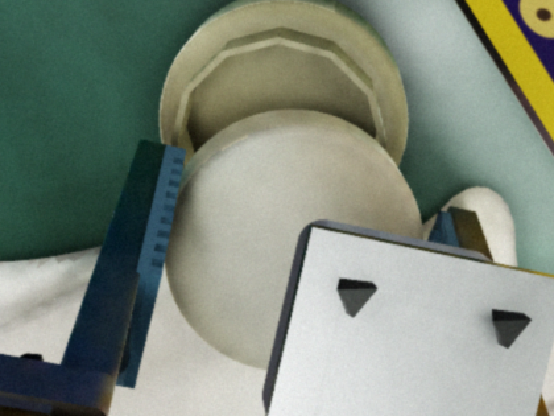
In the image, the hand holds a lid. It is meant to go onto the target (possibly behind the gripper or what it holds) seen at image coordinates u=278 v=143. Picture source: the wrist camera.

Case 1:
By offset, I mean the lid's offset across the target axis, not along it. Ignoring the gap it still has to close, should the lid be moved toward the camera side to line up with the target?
Yes
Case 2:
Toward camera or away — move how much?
16.1 mm toward the camera.
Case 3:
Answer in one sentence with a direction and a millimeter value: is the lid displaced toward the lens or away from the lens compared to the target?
It is displaced 16.1 mm away from the lens.
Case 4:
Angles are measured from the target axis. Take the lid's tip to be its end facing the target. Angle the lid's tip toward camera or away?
toward
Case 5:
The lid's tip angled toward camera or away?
away
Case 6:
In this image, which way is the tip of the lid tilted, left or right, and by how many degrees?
Left, 7 degrees
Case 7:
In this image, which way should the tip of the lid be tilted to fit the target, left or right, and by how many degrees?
Right, 7 degrees
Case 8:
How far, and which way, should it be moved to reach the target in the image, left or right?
6.0 mm left
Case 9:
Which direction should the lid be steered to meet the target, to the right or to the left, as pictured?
It should be steered to the left.
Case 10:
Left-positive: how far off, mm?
-6.0 mm
